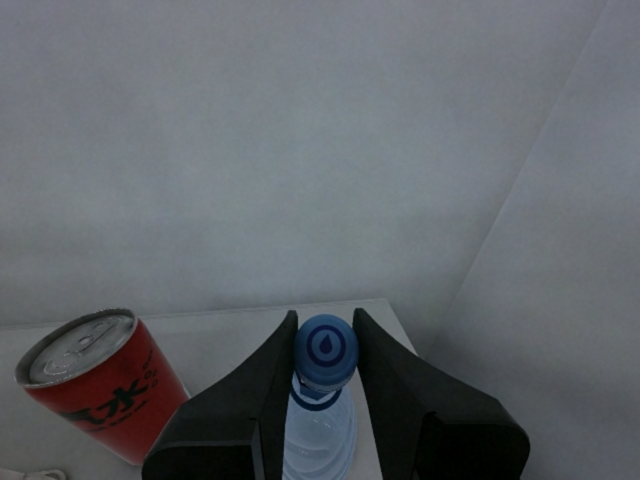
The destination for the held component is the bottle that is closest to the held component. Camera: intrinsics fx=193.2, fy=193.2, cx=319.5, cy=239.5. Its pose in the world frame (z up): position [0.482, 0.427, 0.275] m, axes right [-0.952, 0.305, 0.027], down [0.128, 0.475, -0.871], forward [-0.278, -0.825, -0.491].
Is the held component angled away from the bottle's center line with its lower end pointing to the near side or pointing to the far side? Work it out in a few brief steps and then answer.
Lower end at (325, 354)
10 mm back along its center line: (325, 347)
If it were straight, that would be at (326, 342)
The difference has a component of 4.7 px to the near side
At about 2.01 px/mm, that's 4.7 / 2.01 = 2.3 mm
Its top leans asin(2.3 / 10) = 13° that way, so its lower end points to the far side
Answer: far side
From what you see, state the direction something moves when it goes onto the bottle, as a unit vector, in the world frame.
[0.00, 0.00, -1.00]
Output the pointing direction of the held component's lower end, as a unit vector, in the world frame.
[-0.08, -0.22, -0.97]
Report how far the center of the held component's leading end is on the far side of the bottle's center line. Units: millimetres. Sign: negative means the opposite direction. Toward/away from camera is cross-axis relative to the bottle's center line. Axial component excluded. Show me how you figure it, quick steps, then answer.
Lower end at (325, 354), bottle at (316, 365)
Gap along the axis ≈ 16.2 mm
Pushed straight on, it lands at (324, 371)
Its miss has a component of 5.5 px to the near side
Scale that way ≈ 1.92 px/mm
Offset = 5.5 / 1.92 = 2.9 mm
Answer: -2.9
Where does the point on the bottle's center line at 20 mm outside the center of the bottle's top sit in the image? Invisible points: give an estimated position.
(316, 343)
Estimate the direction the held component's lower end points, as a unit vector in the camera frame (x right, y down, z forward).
[-0.01, 0.73, 0.68]
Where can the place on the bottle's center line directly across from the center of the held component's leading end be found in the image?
(316, 347)
